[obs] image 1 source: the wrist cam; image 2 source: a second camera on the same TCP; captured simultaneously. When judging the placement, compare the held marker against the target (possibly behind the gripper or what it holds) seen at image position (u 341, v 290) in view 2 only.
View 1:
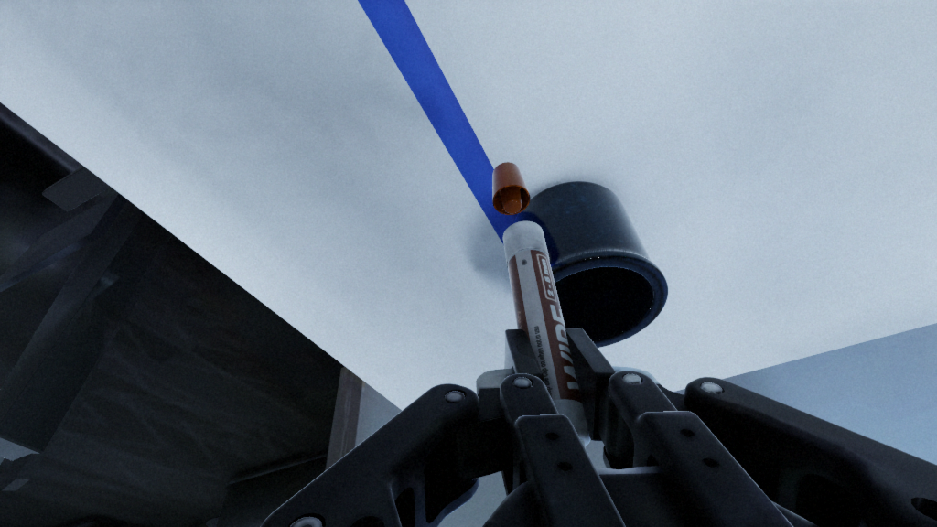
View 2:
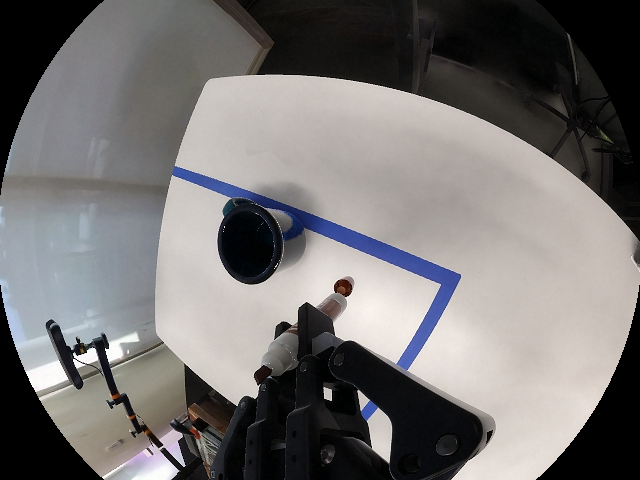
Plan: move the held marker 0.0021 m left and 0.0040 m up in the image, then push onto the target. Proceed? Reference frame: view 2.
Yes. It's already straight, so go ahead.
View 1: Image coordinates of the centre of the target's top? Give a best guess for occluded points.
(512, 207)
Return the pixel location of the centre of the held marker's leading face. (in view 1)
(522, 235)
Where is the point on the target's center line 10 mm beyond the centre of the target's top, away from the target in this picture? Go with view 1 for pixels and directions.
(515, 220)
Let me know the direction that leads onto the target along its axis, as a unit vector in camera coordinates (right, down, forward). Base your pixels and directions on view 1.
[-0.05, -0.71, 0.70]
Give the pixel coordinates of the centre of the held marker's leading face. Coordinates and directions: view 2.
(336, 302)
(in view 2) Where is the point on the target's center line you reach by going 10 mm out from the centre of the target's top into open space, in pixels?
(339, 293)
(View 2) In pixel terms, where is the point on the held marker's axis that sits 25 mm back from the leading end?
(327, 312)
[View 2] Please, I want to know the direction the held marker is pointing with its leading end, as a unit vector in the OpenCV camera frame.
[0.35, -0.03, 0.93]
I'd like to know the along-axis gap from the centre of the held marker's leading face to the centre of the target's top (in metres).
0.0254
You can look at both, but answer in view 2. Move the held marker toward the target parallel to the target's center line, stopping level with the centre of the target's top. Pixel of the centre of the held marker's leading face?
(343, 294)
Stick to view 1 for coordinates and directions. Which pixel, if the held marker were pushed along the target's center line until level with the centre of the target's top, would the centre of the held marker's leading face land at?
(515, 200)
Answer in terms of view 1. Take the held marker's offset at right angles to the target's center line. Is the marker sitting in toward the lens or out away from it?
in
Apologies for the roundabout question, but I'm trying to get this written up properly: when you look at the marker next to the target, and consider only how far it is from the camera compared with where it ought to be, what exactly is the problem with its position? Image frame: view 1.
It's too close to the camera
